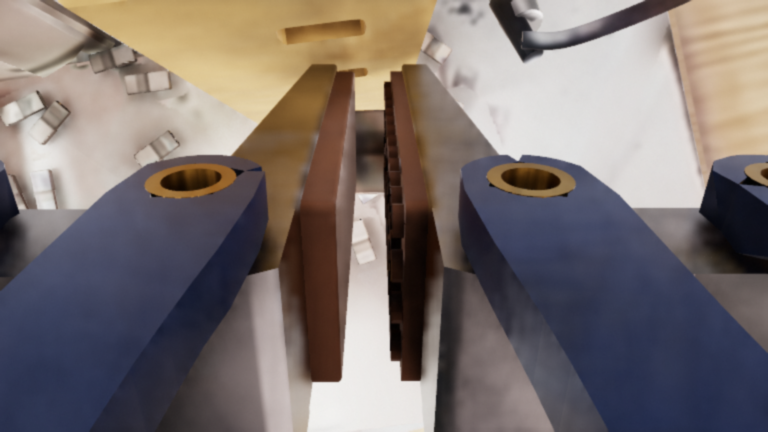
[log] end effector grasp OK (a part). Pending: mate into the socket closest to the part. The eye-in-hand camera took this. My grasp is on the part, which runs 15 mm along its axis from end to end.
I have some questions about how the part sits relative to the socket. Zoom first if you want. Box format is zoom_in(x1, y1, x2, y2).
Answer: zoom_in(250, 0, 510, 260)
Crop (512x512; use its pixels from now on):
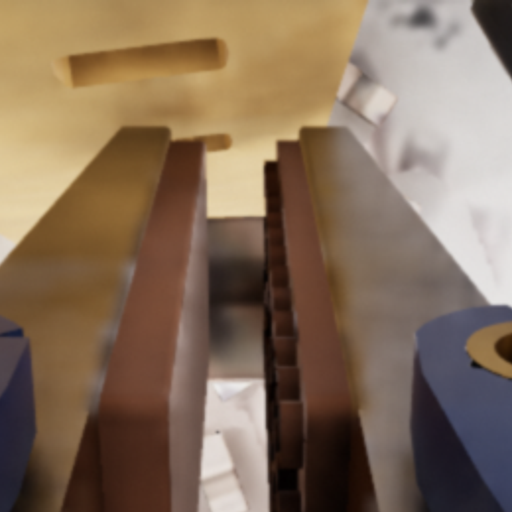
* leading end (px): [232, 218]
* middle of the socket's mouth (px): [169, 149]
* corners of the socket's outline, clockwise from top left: [100, 148], [232, 131], [233, 149], [110, 165]
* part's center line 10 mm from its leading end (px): [235, 324]
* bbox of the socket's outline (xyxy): [100, 131, 233, 165]
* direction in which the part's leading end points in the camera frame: [-0.03, -1.00, 0.03]
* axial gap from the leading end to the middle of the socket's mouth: 7.9 mm
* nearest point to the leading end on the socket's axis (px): [179, 230]
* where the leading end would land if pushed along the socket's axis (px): [221, 134]

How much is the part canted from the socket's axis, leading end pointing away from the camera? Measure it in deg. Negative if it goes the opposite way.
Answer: 4

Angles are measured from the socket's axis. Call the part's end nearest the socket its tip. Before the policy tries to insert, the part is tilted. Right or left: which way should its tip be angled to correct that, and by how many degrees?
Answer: Left, 6 degrees

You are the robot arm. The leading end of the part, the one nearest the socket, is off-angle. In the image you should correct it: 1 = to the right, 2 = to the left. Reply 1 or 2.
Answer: 2

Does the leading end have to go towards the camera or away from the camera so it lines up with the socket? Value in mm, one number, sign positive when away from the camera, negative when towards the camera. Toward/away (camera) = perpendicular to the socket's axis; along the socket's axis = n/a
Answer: 3.6

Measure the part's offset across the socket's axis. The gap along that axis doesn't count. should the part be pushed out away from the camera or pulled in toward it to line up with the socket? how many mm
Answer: pushed out away from the camera, 3.6 mm

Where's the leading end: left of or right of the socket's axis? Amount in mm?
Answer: 5.1 mm right

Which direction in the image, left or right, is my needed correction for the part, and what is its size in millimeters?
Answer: Left, 5.1 mm
